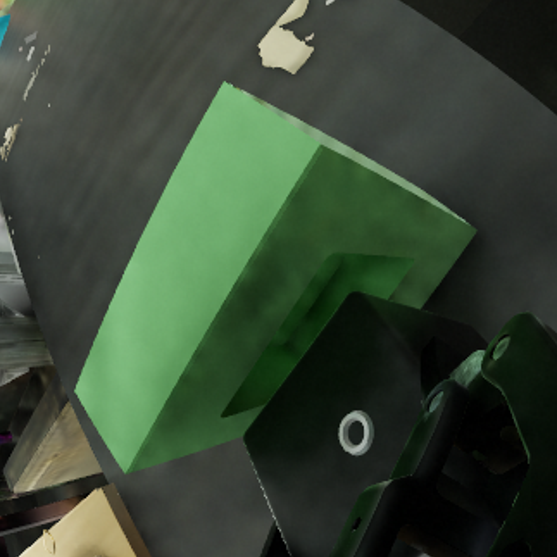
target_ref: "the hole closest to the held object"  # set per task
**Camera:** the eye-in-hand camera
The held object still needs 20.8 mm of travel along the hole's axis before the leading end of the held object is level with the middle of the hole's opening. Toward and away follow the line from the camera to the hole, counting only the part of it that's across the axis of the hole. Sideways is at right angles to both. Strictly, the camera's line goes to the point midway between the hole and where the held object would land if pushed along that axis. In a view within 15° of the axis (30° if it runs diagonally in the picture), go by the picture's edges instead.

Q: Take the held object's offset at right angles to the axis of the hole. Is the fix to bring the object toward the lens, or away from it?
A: Toward the lens, 7 mm.
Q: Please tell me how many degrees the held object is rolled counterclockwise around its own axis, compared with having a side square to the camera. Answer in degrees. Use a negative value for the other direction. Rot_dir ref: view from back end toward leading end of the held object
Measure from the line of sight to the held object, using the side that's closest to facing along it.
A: 29
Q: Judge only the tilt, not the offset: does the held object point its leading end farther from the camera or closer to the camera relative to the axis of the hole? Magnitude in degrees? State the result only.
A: Farther, 21 degrees
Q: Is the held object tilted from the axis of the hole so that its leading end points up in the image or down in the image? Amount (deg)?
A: Up, 10 degrees
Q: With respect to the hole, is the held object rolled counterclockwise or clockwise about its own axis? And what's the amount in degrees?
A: 0 degrees
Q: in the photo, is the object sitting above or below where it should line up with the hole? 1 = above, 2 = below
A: 2
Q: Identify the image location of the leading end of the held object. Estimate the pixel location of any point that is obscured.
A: [361, 378]
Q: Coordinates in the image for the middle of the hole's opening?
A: [326, 333]
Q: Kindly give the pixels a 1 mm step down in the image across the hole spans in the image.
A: 2.6
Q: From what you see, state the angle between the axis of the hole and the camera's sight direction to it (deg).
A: 70 degrees
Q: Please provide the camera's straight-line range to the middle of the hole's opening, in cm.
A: 18.6 cm
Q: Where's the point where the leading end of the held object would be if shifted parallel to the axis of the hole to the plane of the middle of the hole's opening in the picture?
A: [325, 343]
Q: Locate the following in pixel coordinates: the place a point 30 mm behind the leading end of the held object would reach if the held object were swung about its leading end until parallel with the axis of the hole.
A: [416, 431]
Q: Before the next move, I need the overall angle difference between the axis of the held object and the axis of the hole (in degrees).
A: 23 degrees
